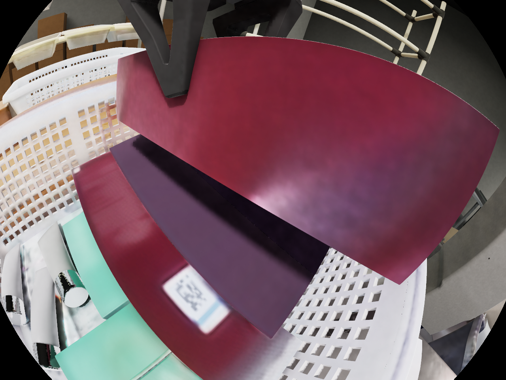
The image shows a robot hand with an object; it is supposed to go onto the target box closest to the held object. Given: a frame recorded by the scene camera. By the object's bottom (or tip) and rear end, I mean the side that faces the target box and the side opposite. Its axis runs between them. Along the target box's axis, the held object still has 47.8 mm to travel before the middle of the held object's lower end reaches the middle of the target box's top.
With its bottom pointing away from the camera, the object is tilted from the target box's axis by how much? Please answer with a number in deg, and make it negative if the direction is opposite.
-12
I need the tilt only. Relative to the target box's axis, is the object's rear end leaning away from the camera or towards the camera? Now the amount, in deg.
12° away
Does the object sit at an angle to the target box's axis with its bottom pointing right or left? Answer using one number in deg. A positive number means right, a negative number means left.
+1
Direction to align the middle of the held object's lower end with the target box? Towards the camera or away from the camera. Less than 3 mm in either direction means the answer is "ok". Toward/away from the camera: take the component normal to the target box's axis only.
ok
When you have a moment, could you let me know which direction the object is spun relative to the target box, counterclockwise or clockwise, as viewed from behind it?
Counterclockwise
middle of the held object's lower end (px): (214, 144)
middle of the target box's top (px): (182, 197)
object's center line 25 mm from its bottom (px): (220, 103)
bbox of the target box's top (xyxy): [111, 129, 310, 337]
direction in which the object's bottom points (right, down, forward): [-0.19, 0.82, 0.54]
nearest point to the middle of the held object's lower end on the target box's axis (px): (182, 142)
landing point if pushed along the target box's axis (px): (207, 198)
